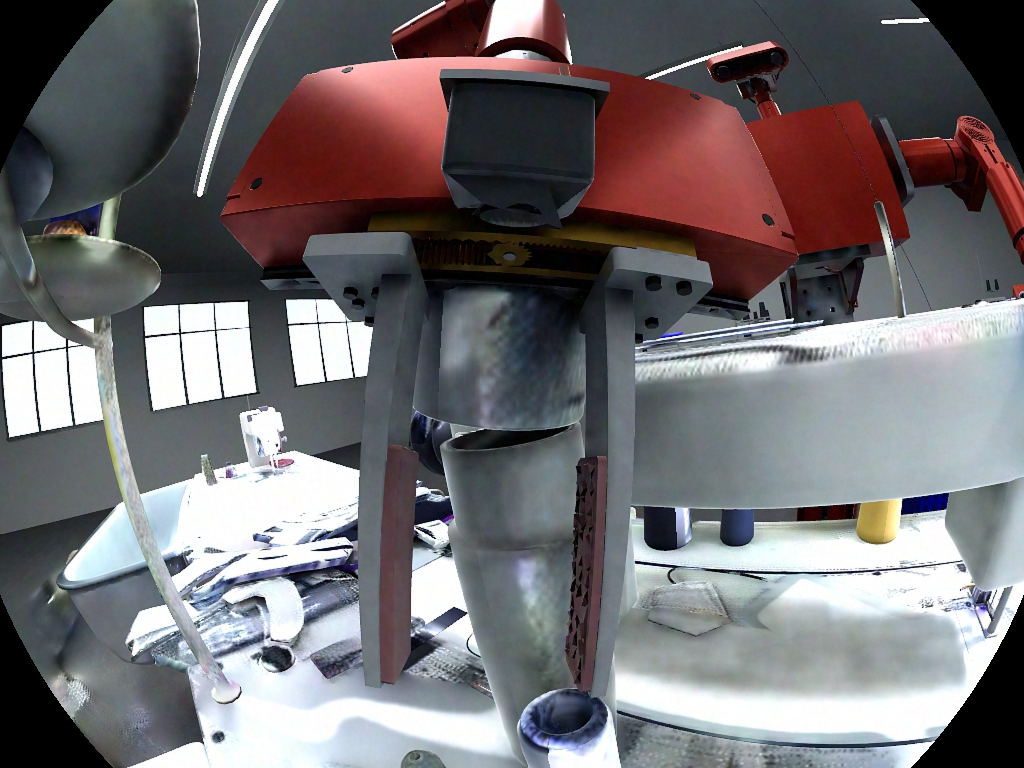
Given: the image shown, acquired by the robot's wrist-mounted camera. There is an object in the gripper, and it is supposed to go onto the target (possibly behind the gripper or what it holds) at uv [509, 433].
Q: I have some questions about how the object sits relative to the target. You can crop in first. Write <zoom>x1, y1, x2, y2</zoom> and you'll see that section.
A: <zoom>380, 230, 650, 500</zoom>
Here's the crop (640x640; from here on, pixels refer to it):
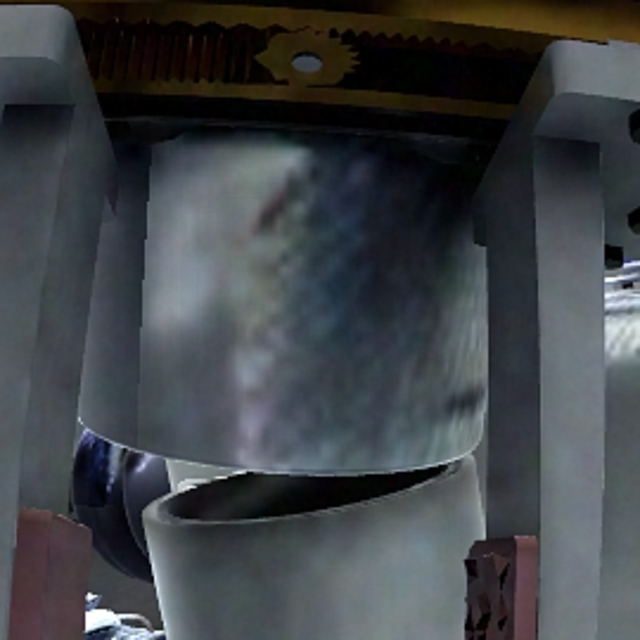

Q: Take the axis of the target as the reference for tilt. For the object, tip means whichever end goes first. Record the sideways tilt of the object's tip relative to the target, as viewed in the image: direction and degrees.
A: Left, 13°

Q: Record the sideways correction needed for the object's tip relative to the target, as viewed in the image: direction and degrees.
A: Right, 13°

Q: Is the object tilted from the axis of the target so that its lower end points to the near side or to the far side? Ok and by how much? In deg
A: Far side, 7 degrees

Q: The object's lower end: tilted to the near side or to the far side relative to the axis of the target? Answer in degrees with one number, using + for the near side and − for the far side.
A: -7

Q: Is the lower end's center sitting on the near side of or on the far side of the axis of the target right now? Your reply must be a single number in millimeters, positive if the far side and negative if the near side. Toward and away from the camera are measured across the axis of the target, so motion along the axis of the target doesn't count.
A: -1.0
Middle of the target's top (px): (307, 482)
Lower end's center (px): (278, 420)
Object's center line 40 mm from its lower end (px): (295, 163)
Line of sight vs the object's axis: 78 degrees
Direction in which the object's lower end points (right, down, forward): [-0.07, 0.99, 0.15]
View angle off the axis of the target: 80 degrees
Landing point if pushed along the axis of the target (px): (290, 486)
